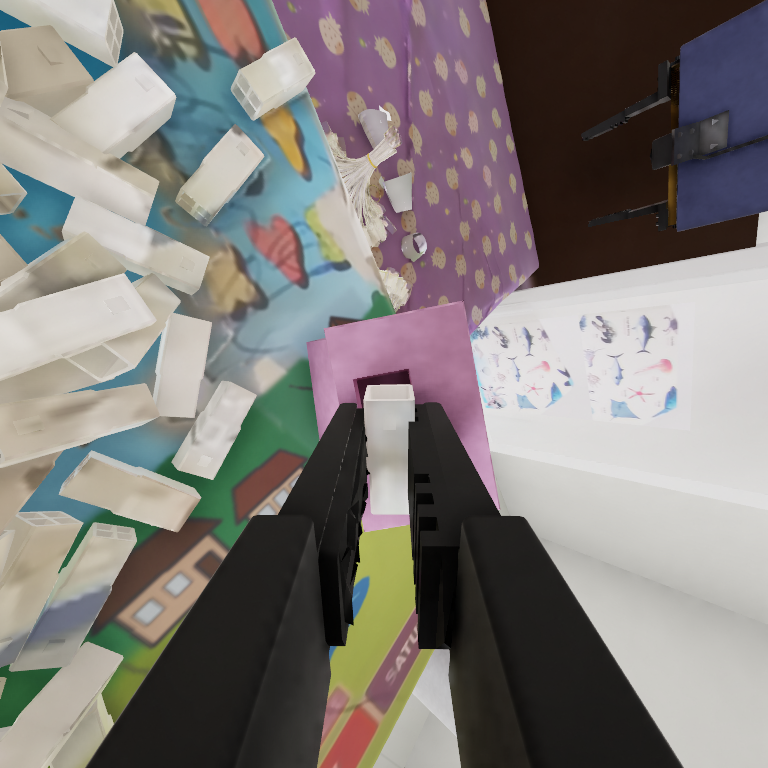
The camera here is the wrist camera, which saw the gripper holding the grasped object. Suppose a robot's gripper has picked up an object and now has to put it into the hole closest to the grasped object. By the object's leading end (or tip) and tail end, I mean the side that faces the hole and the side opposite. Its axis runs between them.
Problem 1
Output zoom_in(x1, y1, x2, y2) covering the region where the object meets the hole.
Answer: zoom_in(240, 330, 500, 590)
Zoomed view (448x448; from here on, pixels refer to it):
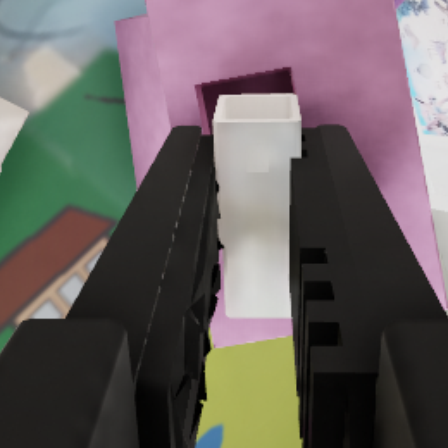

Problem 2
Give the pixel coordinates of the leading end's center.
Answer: [259, 187]

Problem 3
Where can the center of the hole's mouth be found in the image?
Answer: [262, 181]

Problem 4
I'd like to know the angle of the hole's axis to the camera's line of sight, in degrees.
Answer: 13°

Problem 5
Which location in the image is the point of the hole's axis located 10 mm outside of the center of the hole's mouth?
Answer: [261, 200]

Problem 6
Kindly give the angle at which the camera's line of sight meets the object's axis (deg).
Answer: 28°

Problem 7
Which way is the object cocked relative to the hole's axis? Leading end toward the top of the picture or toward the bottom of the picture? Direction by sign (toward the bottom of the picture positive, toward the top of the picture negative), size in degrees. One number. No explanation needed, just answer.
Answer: -15

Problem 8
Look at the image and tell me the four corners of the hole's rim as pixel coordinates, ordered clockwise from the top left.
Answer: [194, 84], [290, 66], [330, 277], [235, 293]

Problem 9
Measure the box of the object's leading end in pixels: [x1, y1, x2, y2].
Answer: [219, 93, 296, 271]

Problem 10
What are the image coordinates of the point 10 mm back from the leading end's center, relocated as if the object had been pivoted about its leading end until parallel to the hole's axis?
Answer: [258, 208]

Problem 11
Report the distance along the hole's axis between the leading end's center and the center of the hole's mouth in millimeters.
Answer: Can't tell exactly from nearly end-on: roughly 0 to 8 mm. A look from the side would settle it.

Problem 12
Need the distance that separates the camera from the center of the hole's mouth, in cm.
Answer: 7.5 cm

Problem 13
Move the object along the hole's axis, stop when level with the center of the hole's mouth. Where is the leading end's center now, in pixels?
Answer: [259, 181]

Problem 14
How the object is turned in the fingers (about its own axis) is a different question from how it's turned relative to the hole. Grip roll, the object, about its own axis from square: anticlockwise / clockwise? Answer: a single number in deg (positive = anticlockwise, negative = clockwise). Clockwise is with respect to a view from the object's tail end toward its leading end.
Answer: 1

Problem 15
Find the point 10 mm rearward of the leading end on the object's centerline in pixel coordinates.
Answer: [258, 229]

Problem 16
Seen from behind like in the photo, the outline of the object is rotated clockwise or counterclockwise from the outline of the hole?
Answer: clockwise

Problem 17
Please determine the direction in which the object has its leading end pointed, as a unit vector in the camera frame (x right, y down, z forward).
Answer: [0.03, -0.31, 0.95]
